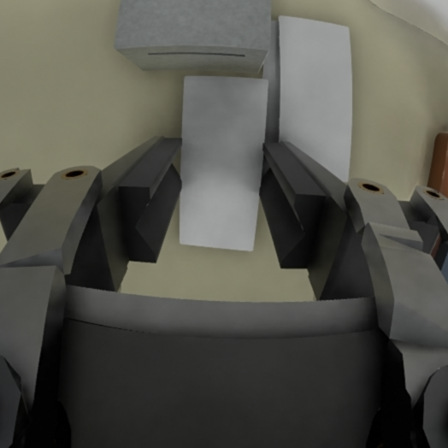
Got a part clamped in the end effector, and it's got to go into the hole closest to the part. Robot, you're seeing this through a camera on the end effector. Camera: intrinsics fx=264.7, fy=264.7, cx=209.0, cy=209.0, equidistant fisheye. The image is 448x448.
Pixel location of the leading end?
[225, 76]
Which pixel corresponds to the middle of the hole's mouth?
[195, 53]
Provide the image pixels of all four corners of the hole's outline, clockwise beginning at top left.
[147, 53], [245, 55], [245, 56], [148, 54]
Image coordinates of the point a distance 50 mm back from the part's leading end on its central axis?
[219, 195]
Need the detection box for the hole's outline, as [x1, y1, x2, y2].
[147, 53, 245, 56]
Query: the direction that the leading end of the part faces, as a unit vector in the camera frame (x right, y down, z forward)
[0.05, -0.95, -0.31]
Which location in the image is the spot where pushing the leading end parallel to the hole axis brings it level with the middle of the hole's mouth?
[226, 65]
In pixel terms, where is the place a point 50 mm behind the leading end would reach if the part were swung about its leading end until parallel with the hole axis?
[218, 197]
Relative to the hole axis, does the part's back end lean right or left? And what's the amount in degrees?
right, 1°
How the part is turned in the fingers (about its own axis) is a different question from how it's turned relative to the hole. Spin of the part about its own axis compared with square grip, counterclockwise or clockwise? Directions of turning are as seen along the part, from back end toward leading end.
counterclockwise
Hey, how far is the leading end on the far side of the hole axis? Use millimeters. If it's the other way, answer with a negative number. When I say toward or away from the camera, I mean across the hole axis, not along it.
+14.0
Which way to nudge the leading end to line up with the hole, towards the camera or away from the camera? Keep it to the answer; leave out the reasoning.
towards
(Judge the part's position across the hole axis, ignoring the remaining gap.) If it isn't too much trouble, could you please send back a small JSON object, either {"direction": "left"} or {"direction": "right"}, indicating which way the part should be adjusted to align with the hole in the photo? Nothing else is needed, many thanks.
{"direction": "left"}
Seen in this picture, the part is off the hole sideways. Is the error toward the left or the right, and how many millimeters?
Toward the right, 12.0 mm
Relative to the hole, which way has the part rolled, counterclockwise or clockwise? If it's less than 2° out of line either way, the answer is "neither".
counterclockwise
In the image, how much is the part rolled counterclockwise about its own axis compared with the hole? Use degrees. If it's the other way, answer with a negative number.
+4
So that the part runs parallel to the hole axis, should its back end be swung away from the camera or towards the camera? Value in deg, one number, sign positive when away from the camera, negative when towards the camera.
-3
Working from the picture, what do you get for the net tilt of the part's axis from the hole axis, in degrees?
3°
